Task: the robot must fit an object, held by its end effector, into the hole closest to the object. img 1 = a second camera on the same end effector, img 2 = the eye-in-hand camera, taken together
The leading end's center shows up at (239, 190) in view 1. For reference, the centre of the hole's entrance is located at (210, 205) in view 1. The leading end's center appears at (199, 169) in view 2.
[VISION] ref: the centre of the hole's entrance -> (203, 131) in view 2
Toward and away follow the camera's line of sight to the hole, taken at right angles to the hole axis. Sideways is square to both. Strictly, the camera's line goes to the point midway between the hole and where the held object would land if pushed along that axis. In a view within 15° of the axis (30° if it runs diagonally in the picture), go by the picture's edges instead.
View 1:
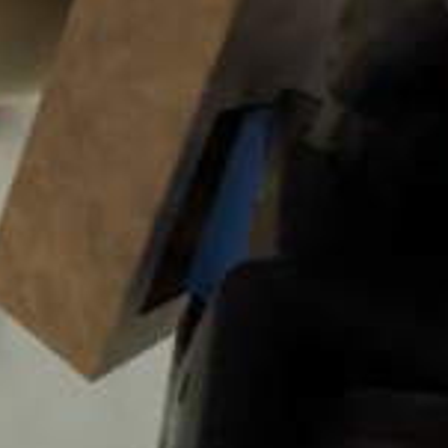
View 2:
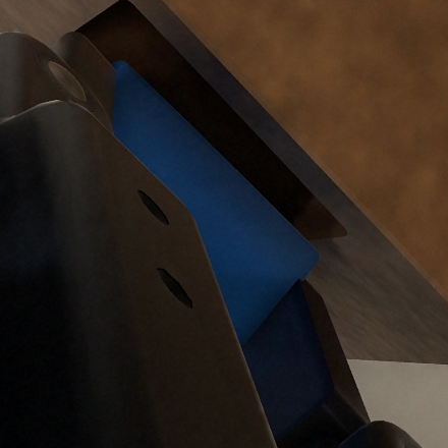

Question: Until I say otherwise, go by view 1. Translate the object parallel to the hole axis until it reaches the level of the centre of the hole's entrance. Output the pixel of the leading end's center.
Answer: (228, 183)

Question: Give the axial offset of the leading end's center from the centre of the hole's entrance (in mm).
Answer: 2.3 mm

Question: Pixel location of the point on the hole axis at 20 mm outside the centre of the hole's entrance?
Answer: (311, 270)

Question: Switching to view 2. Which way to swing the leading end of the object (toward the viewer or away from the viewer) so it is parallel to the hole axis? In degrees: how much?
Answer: Toward, 3°

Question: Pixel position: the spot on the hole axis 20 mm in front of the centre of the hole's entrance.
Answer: (92, 256)

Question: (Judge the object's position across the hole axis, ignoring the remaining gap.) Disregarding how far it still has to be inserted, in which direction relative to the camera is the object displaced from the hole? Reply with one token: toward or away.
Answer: away

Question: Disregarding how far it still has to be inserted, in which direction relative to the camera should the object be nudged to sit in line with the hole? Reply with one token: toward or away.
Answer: toward

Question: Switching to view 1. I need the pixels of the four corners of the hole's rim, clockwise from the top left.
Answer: (216, 112), (278, 99), (206, 283), (136, 320)

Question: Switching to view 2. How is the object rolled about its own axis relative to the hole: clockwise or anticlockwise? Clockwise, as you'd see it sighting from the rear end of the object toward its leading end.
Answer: Anticlockwise

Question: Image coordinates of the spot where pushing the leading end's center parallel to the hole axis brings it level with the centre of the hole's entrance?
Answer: (211, 156)
